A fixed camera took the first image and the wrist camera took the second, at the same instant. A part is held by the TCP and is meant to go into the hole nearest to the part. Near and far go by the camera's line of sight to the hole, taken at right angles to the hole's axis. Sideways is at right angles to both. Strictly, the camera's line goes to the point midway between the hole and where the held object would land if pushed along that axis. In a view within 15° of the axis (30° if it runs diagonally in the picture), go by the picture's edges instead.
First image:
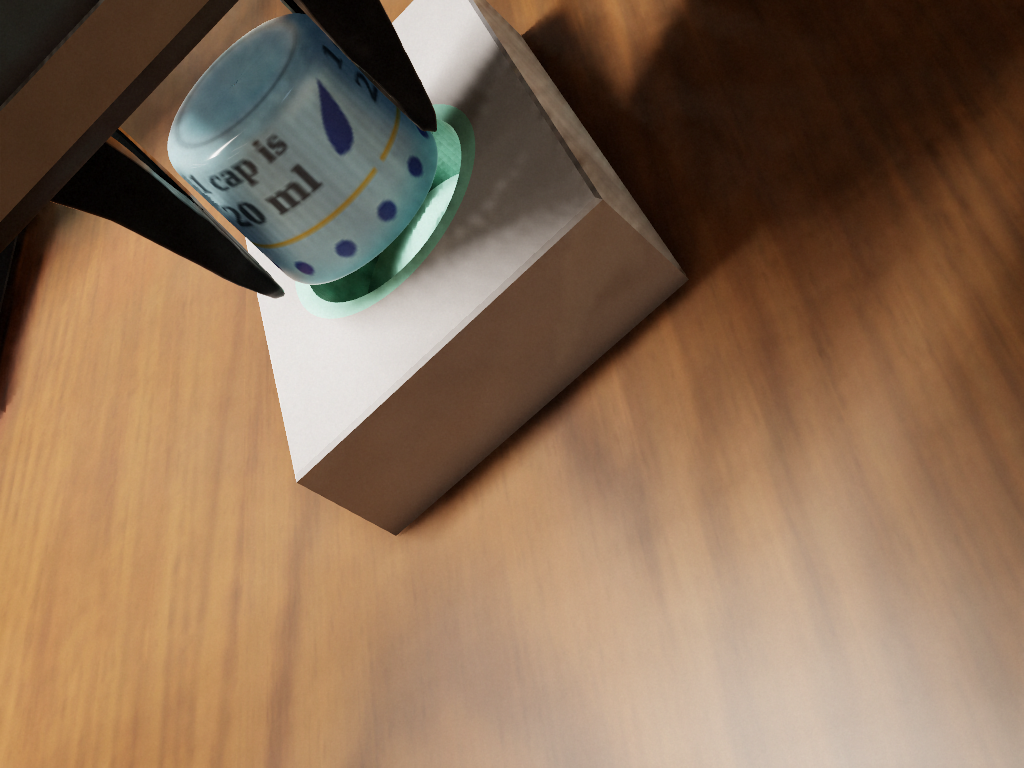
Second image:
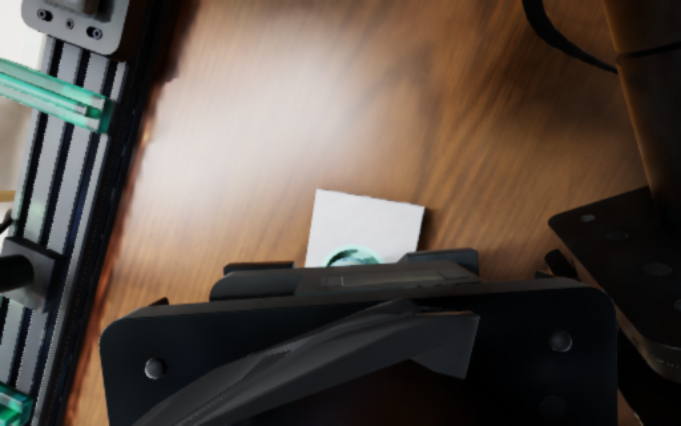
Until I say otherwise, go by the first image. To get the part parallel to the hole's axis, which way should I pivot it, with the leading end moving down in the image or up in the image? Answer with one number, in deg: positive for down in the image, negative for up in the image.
-6
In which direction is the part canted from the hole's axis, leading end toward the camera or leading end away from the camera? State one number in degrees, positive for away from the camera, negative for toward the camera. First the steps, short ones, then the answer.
If it were straight, the part would be seen about 62° from end-on
It's seen about 62° from end-on
Its tail end leans 62 - 62 = 0°
Answer: 0
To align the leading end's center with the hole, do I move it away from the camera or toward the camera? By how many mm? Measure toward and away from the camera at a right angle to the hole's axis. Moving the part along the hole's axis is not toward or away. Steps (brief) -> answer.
The first image: leading end at (361, 206), hole at (380, 208)
The second image: leading end at (350, 284), hole at (353, 279)
Let g be the gap along the axis, d the offset away from the first image's camera, and s the offset downward in the first image
s ≈ 1.6 mm
In the first image it looks 2.7 mm out along the axis: 0.88 g + 0.48 d = 2.7
In the second image it looks 3.5 mm out along the axis: 0.34 g - 0.89 d + 0.3 s = 3.5
Solving: g = 4.1 mm, d = -1.8 mm
Answer: away, 1.8 mm
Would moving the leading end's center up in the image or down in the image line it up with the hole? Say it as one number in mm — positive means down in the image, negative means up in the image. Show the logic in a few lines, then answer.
Leading end at (361, 206), hole at (380, 208)
Gap along the axis ≈ 4.1 mm
Pushed straight in, it lands at (379, 219)
Its miss has a component of 9.6 px down in the image
Scale that way ≈ 5.83 px/mm
Offset = 9.6 / 5.83 = 1.6 mm
Answer: -1.6
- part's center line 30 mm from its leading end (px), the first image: (235, 84)
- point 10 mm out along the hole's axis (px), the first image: (338, 176)
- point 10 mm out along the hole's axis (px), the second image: (352, 285)
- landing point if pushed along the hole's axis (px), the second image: (351, 282)
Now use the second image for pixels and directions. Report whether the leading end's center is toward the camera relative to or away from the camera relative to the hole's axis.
away
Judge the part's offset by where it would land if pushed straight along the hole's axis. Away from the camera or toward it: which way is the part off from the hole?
away
